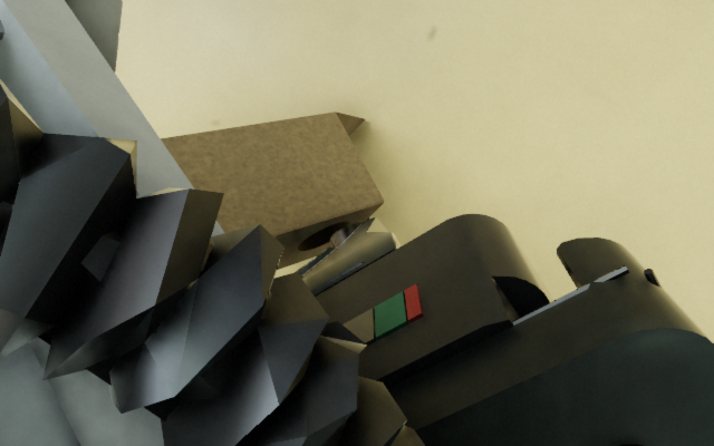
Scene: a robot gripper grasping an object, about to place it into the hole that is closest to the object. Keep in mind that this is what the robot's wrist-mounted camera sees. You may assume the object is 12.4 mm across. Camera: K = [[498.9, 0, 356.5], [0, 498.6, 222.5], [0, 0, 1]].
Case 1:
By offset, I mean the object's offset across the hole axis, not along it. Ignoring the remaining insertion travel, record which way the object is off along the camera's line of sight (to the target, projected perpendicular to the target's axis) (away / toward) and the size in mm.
Away, 2.9 mm
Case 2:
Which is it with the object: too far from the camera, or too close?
Too far from the camera, 2.9 mm.
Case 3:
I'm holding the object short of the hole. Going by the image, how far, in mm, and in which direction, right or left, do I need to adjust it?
6.9 mm, left
